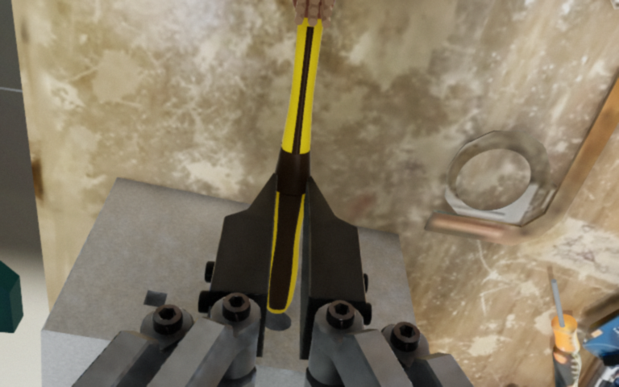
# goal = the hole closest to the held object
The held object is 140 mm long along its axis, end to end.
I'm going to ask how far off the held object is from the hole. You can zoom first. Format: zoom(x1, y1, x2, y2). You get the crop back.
zoom(210, 230, 340, 360)
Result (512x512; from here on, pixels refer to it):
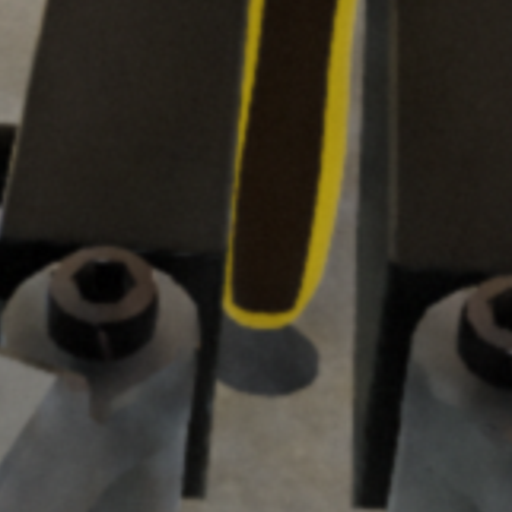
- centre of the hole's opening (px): (257, 353)
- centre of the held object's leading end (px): (260, 317)
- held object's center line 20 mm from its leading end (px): (276, 187)
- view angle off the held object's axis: 36 degrees
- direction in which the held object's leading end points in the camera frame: [-0.11, 0.73, 0.68]
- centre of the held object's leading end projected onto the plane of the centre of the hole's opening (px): (257, 326)
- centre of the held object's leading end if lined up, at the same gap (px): (260, 344)
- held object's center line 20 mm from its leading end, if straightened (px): (307, 170)
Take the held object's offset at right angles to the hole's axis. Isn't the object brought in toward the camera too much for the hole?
No
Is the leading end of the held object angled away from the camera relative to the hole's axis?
yes
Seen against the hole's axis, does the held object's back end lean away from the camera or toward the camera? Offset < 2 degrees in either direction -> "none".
toward
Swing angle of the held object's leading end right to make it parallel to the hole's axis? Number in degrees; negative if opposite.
-6
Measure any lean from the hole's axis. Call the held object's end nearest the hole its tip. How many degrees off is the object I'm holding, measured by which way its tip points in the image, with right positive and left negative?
6°
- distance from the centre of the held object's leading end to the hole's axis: 3.5 mm
